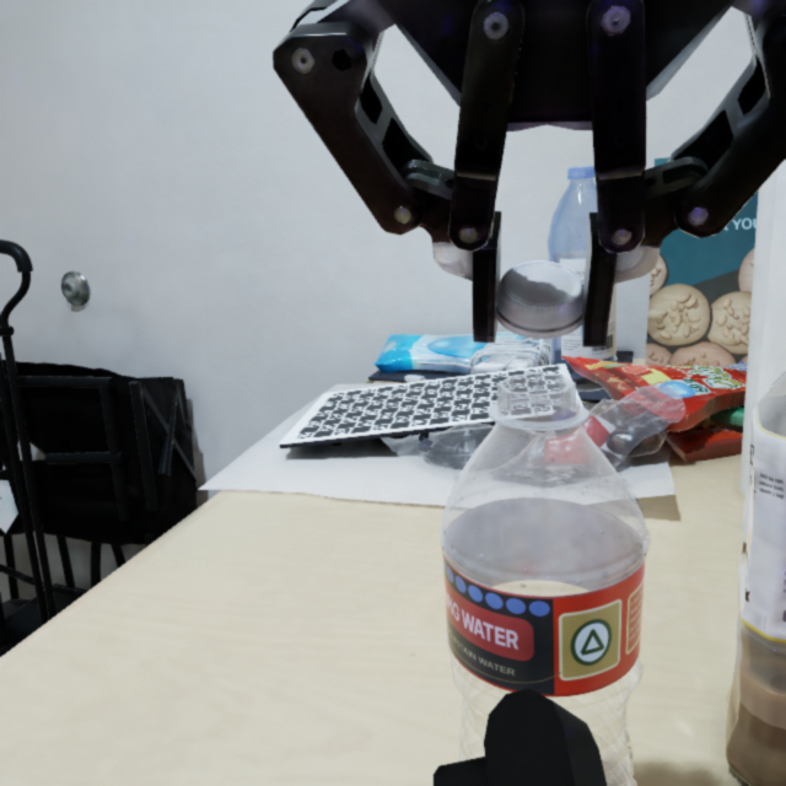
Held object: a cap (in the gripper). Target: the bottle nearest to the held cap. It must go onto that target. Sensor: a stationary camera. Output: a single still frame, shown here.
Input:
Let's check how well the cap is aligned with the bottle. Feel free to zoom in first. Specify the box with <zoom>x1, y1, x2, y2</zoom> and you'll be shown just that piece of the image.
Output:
<zoom>460, 230, 660, 430</zoom>
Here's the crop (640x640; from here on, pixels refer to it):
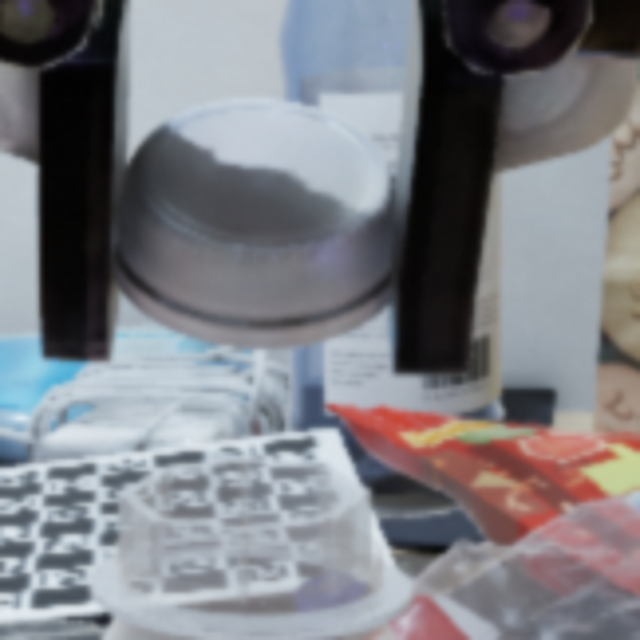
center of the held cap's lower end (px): [256, 259]
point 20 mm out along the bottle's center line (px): [239, 291]
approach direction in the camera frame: [0.08, 0.96, 0.29]
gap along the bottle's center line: 20.2 mm
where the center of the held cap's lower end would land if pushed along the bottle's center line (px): [258, 450]
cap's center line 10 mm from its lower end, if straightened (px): [254, 160]
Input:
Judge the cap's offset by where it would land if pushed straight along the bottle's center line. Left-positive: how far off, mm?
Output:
-1.6 mm
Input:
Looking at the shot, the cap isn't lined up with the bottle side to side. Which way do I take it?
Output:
Left
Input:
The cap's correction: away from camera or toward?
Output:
Toward the camera.
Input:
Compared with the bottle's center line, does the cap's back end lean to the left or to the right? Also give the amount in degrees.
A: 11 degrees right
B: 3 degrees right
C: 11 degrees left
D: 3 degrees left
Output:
B
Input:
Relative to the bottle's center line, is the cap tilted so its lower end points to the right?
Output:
no
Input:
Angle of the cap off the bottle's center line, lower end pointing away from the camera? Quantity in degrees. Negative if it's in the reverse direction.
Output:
31
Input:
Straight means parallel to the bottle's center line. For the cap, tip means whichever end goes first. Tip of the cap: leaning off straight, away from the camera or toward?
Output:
Away
